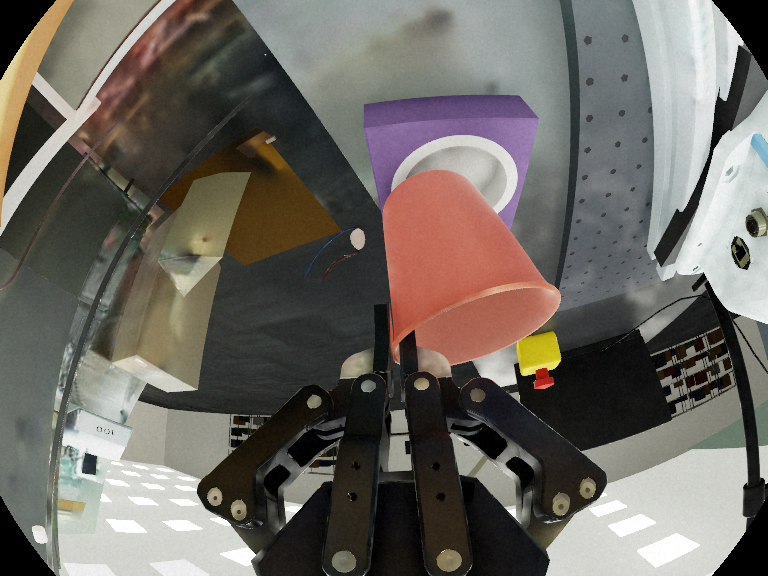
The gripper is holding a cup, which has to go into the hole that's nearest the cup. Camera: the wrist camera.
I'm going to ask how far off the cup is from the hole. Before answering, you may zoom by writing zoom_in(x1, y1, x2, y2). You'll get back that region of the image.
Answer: zoom_in(220, 80, 530, 390)
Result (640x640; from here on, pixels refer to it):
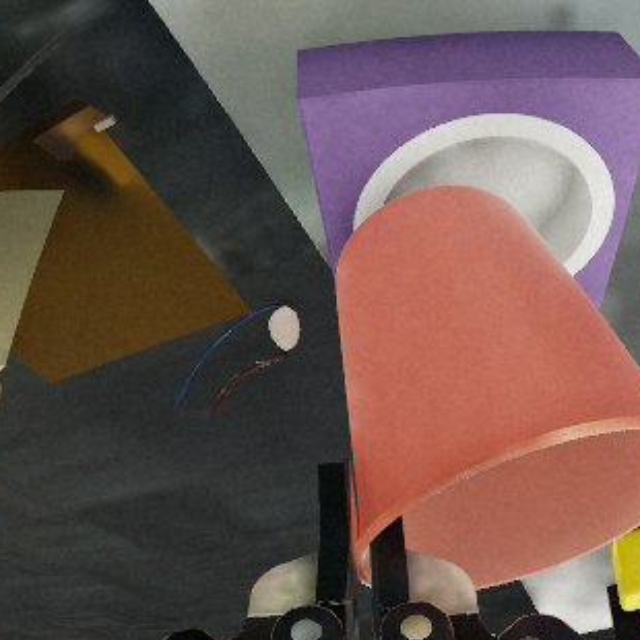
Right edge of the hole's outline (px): (592, 204)

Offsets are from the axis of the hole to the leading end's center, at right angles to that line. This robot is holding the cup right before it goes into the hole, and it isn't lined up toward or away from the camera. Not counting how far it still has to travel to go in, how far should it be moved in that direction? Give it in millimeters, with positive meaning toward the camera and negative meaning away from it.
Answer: +4.2 mm

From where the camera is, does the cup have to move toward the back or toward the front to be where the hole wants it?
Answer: front
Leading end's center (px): (432, 261)

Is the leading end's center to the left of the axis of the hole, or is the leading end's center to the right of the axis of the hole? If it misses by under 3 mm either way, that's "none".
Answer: Left
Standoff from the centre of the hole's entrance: 4.6 mm

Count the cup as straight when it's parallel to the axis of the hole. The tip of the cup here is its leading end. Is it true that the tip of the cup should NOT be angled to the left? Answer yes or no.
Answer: yes
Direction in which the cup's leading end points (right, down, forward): [-0.19, -0.83, 0.52]
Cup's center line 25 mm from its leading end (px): (459, 325)
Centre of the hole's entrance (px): (487, 226)
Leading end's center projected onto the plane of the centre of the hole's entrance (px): (430, 250)
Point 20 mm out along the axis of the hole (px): (502, 277)
